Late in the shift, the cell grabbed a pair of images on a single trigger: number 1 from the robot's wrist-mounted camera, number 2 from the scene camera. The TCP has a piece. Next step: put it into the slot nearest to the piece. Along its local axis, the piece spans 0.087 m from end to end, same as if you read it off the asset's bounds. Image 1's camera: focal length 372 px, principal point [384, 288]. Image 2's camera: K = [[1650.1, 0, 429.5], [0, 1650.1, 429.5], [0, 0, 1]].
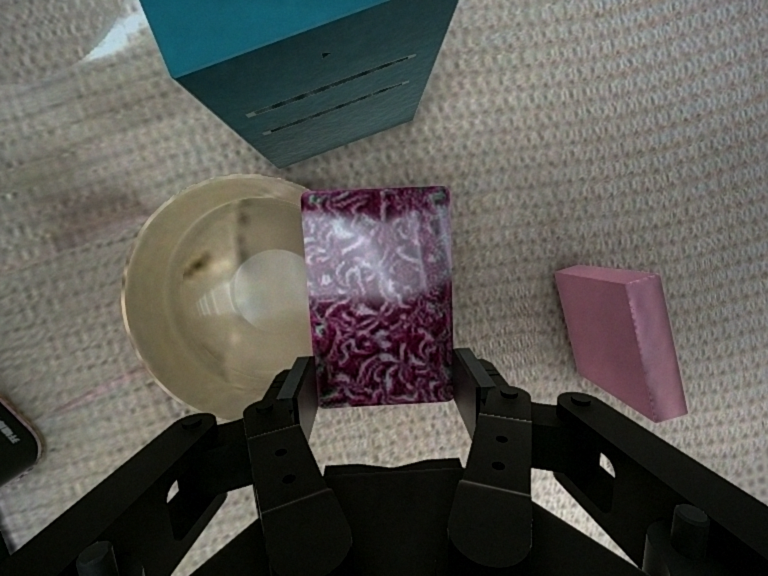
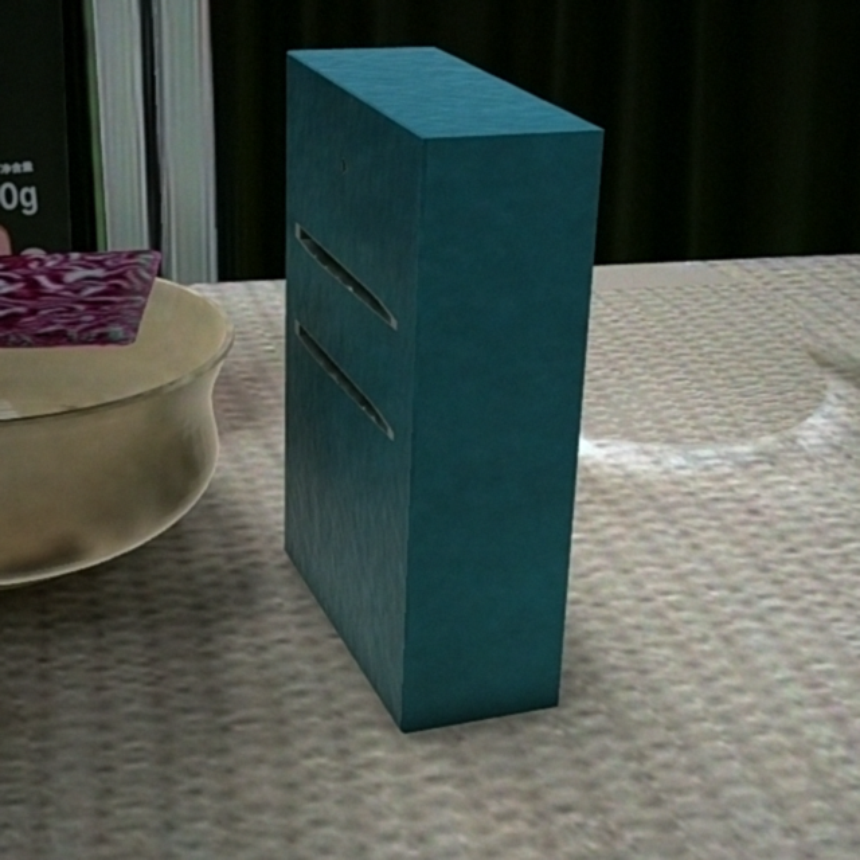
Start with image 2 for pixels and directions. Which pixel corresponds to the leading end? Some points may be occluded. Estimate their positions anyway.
[149, 294]
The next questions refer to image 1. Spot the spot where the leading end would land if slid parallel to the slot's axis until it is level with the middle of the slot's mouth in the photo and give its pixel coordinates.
[337, 83]
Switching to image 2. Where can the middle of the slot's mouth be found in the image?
[342, 275]
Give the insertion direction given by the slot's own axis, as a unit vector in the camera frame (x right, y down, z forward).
[0.93, -0.10, 0.34]
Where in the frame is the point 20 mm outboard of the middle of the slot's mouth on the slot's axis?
[246, 282]
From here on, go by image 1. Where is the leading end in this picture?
[375, 188]
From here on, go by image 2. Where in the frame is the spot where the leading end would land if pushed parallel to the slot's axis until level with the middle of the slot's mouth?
[345, 279]
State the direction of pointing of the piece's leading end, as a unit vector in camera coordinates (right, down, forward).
[1.00, -0.01, 0.06]
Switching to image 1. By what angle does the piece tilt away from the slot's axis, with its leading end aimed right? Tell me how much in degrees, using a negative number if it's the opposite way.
+17
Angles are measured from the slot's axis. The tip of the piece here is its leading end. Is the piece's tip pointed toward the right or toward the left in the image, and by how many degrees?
Toward the right, 17°
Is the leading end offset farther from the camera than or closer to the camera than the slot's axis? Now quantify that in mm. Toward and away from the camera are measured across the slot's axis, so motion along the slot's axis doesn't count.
0 mm
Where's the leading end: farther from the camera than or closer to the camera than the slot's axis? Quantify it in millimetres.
0 mm
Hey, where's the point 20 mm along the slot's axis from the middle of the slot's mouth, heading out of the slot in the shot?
[351, 139]
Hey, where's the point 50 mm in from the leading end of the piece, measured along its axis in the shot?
[381, 317]
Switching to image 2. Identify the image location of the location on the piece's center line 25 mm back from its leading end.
[18, 294]
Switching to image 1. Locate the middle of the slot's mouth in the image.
[331, 85]
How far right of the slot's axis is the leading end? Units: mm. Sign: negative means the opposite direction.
+2
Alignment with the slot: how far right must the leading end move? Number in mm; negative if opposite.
-2
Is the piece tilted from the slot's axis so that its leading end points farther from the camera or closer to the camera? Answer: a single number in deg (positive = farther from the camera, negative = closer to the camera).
0
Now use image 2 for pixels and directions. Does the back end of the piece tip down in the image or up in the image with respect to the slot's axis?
Up
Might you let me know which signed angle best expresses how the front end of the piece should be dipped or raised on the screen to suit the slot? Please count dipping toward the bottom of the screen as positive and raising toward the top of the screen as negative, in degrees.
-4°
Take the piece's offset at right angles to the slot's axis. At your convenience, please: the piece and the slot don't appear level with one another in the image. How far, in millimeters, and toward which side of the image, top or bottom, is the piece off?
Toward the bottom, 1 mm
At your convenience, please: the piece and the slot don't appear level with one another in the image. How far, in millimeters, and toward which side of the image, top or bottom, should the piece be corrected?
Toward the top, 1 mm
